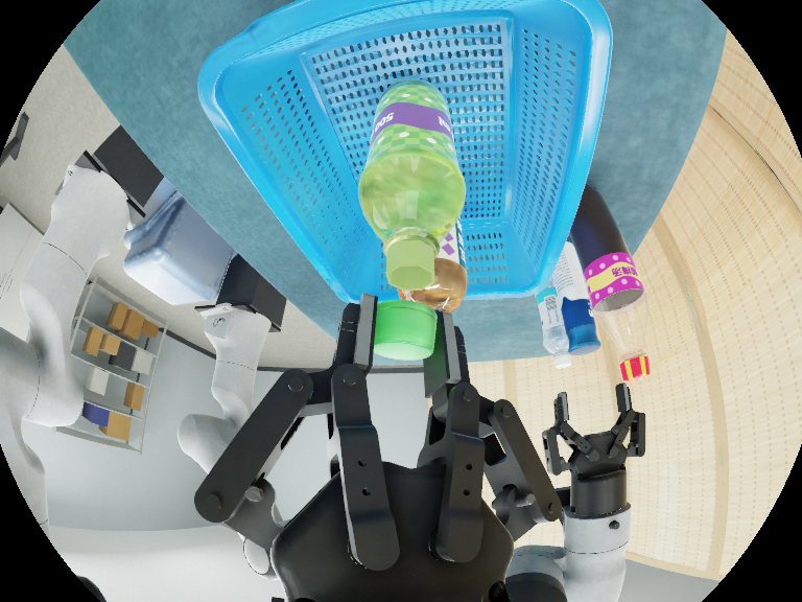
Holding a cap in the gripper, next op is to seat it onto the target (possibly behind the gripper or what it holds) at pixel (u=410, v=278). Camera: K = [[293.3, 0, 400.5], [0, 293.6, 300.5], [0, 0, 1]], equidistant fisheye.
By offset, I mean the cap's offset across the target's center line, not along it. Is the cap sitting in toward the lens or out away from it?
out
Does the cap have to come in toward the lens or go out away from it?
in
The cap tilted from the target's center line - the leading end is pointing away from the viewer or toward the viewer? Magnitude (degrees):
Toward, 1°
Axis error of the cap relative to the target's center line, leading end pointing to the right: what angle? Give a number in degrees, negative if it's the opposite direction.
3
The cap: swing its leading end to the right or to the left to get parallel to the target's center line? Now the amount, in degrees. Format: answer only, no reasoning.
Left, 3°
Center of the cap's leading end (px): [404, 314]
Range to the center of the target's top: 14.5 cm
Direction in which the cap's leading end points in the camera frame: [0.10, -0.89, 0.45]
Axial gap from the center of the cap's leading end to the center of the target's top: 18.6 mm
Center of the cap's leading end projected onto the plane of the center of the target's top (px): [405, 280]
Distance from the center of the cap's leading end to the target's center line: 3.4 mm
